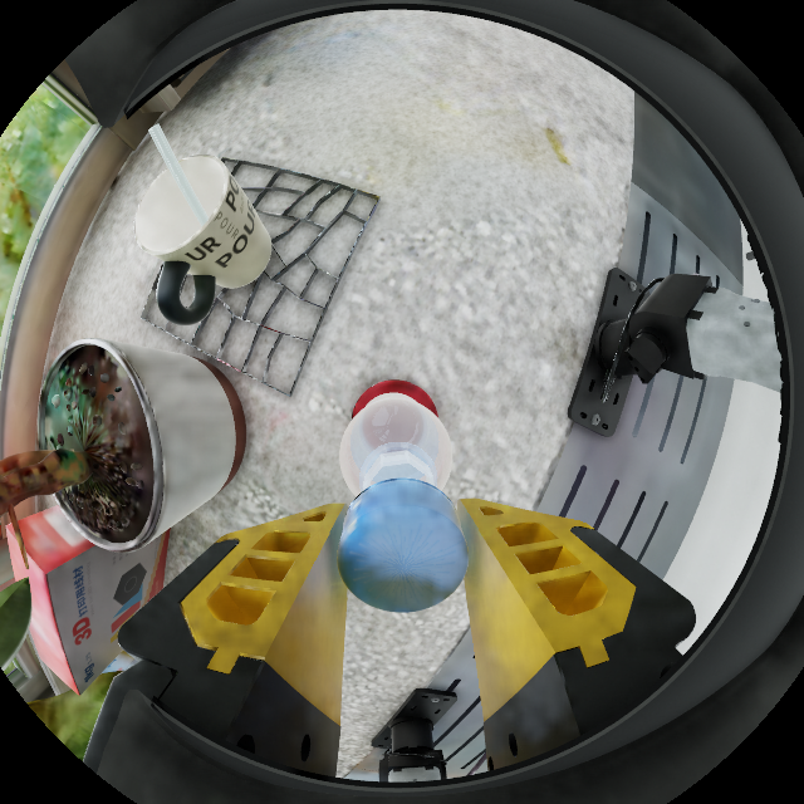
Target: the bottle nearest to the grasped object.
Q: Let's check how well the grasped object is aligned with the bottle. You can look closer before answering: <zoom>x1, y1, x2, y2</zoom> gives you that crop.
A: <zoom>320, 420, 500, 600</zoom>
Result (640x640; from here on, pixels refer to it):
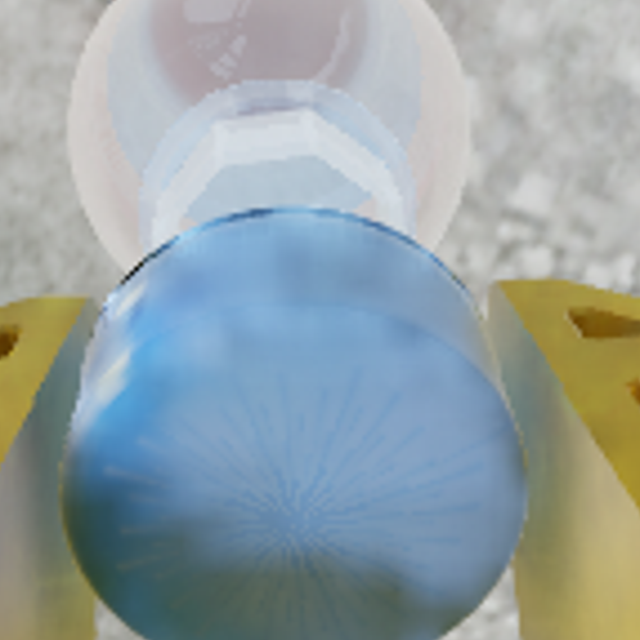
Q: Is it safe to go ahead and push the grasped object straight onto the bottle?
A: No. Tilt the grasped object's tail end 2.9° toward the viewer, pivoting on its leading end. Move the grasped object 0.0018 m toward the viewer. Then guide it straight on.
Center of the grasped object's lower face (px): (290, 390)
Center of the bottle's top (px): (283, 267)
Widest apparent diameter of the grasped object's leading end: 408 px
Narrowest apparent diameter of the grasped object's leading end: 350 px
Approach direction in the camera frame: [-0.04, -0.05, 1.00]
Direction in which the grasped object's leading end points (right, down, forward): [-0.02, -0.10, 0.99]
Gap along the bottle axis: 0.0257 m
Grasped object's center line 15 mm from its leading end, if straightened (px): (298, 481)
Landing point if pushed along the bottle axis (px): (281, 284)
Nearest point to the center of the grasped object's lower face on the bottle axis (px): (292, 370)
